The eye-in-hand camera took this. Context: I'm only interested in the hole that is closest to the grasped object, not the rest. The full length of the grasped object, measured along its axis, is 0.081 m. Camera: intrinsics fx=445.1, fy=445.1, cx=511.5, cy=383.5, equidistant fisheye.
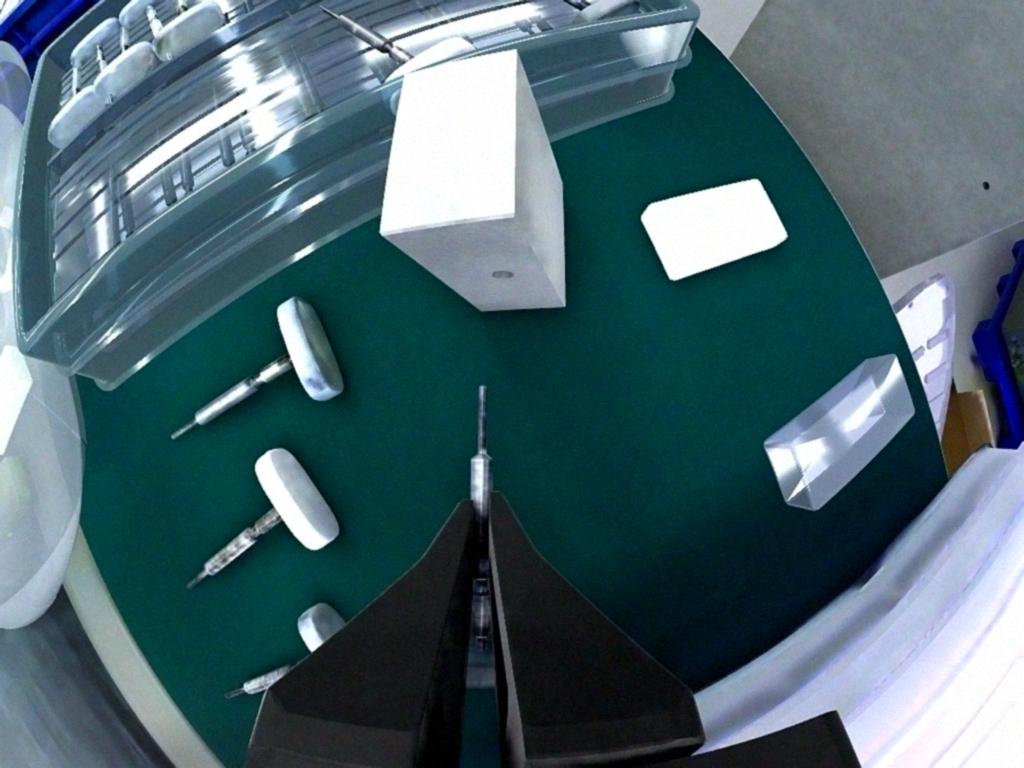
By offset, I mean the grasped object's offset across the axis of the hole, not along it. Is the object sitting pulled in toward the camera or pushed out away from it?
Pushed out away from the camera, 2.0 mm.
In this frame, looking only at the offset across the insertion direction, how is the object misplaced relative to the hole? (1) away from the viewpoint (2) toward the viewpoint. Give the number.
1
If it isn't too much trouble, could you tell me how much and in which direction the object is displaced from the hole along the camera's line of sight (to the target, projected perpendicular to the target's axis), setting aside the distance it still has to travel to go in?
2.0 mm away from the camera
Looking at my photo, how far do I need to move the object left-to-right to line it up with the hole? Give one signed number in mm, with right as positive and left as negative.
+4.5 mm
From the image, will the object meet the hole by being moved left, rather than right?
No
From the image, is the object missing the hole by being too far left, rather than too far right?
Yes
